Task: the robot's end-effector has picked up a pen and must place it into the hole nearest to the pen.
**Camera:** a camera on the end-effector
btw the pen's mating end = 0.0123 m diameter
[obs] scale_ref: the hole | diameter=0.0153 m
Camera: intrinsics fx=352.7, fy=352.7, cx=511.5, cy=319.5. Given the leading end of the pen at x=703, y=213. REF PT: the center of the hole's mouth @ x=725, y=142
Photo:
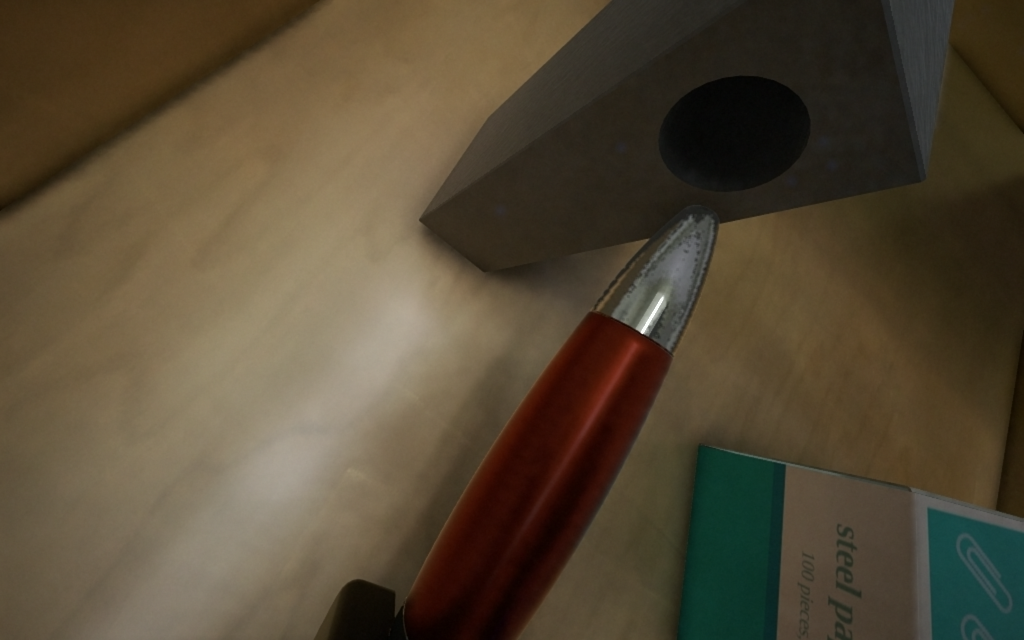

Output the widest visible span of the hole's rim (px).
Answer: 154 px
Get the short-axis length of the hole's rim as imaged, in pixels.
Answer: 113 px
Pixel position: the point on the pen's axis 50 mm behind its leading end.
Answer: x=462, y=602
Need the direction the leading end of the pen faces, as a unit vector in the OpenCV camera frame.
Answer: [0.52, -0.85, -0.02]
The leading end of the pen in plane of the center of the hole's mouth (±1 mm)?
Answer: no
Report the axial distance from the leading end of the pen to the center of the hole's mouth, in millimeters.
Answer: 10.8 mm
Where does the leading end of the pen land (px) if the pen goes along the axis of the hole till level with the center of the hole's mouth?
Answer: x=730, y=142
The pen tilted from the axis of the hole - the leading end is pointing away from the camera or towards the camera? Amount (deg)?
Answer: towards, 15.1°
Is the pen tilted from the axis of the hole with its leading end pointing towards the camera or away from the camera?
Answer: towards
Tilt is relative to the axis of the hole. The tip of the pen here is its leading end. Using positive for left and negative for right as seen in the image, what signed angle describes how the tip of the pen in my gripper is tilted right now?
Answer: -9.9°
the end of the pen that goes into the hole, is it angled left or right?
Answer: right
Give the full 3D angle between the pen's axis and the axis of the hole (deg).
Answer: 18.0°
